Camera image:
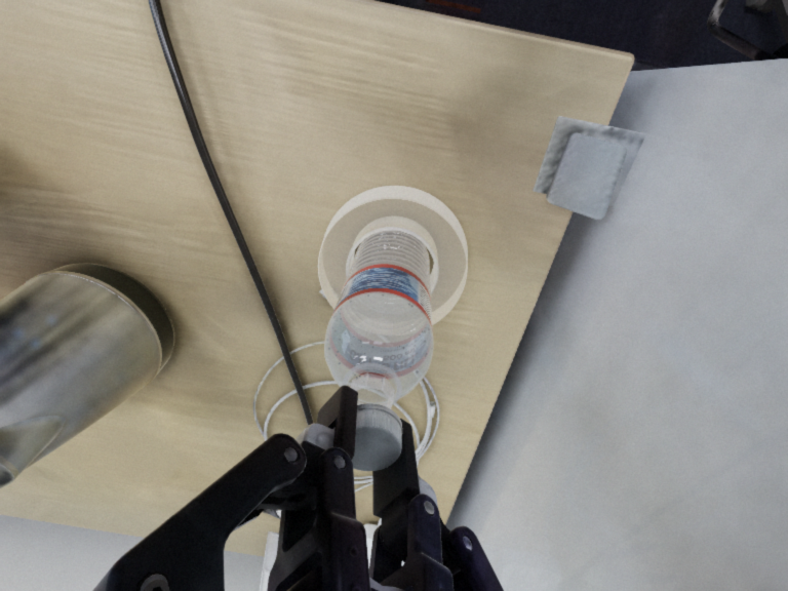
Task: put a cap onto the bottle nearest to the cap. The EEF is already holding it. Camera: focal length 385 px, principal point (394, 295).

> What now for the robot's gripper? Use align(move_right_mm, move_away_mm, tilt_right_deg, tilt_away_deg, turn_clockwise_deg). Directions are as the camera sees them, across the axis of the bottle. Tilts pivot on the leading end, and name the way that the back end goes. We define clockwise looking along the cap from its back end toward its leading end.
align(-1.8, 3.4, -5, 1, 0)
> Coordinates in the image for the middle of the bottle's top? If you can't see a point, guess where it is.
(369, 403)
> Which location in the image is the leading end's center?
(369, 427)
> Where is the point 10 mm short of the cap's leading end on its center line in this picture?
(369, 446)
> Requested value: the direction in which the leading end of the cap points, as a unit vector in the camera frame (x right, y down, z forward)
[-0.03, -0.47, 0.88]
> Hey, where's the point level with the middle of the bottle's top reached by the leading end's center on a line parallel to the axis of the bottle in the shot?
(374, 398)
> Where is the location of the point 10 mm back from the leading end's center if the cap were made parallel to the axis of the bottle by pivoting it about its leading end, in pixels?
(366, 446)
